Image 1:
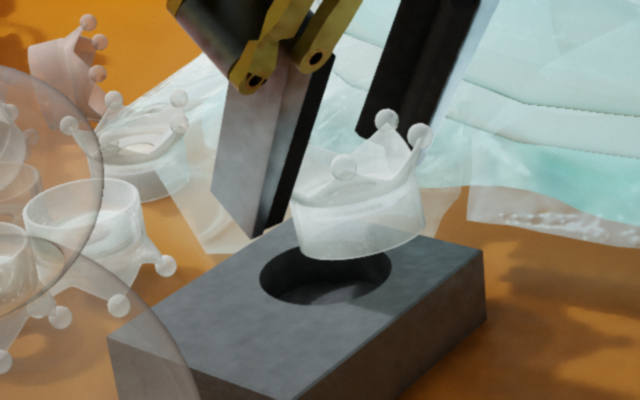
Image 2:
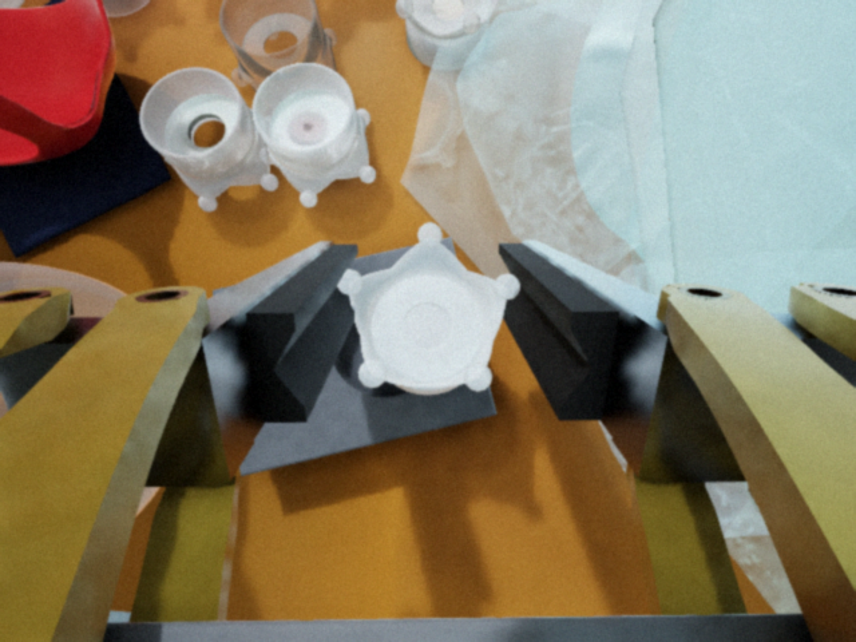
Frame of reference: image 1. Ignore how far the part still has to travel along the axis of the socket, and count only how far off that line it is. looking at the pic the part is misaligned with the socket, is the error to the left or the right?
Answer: to the right
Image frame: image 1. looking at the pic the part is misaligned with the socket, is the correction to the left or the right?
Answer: to the left
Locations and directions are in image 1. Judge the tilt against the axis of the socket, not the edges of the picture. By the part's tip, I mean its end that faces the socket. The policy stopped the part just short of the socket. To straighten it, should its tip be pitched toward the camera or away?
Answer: Its tip should be pitched away from the camera.
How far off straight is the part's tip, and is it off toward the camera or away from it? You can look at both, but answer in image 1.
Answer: 8.5°, toward the camera
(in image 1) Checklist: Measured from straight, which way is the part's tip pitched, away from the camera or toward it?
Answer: The tip is pitched 8.5° toward the camera.
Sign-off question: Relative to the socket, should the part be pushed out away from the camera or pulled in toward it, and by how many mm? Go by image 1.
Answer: In toward the camera, 9 mm
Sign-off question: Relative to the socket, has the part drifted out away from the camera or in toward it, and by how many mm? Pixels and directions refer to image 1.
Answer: Out away from the camera, 9 mm
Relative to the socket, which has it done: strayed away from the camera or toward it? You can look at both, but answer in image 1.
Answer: away
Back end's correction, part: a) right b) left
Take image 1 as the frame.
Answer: a
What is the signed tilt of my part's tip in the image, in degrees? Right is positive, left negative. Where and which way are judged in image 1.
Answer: 6.2°
